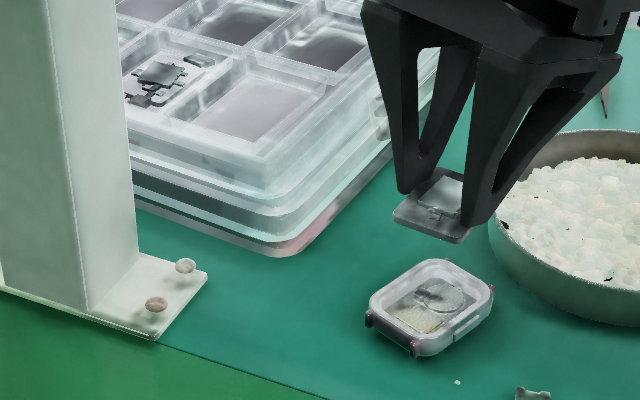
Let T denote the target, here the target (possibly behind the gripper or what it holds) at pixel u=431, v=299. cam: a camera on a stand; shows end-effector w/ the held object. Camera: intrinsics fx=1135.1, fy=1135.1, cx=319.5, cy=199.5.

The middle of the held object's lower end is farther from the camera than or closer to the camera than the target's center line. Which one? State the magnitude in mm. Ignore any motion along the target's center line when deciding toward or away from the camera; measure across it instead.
16.9 mm farther

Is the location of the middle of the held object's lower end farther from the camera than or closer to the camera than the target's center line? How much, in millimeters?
16.9 mm farther

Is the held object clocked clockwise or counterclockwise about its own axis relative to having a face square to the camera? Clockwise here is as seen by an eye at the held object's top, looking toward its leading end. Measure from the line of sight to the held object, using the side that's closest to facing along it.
clockwise

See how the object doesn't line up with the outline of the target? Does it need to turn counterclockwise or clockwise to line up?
clockwise

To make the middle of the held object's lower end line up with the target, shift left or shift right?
left

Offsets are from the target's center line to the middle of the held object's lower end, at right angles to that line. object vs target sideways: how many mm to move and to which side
3.1 mm, left

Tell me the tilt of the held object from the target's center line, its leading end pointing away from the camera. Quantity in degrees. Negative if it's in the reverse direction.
+1.0
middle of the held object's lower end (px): [446, 207]
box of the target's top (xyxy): [377, 264, 484, 336]
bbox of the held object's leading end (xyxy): [389, 171, 501, 246]
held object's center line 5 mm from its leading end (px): [447, 196]
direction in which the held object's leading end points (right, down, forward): [0.00, 0.80, 0.60]
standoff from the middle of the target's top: 32.5 mm
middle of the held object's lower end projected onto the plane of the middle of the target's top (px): [441, 272]
